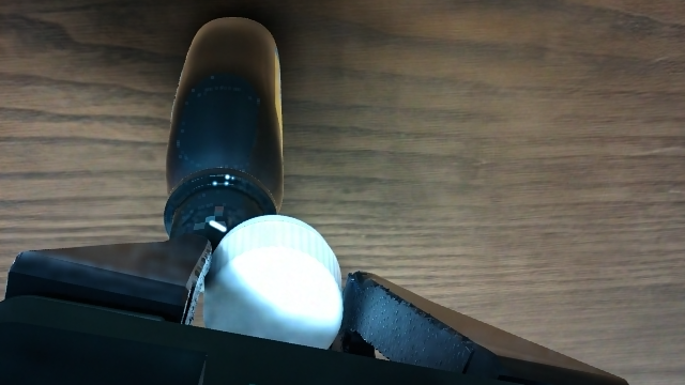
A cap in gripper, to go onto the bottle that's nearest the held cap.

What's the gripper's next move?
Swing the cap's rear end 14.1 degrees further from the camera, pivoting on its leading end. Move the cap 13.5 mm to the left and 2.5 mm further from the camera. Then push it straight on.
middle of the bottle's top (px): (217, 257)
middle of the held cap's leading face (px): (273, 272)
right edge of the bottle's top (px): (267, 259)
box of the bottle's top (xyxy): [166, 216, 266, 295]
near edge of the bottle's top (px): (218, 216)
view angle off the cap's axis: 24.6 degrees
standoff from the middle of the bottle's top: 7.9 mm
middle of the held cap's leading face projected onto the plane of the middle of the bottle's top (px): (273, 251)
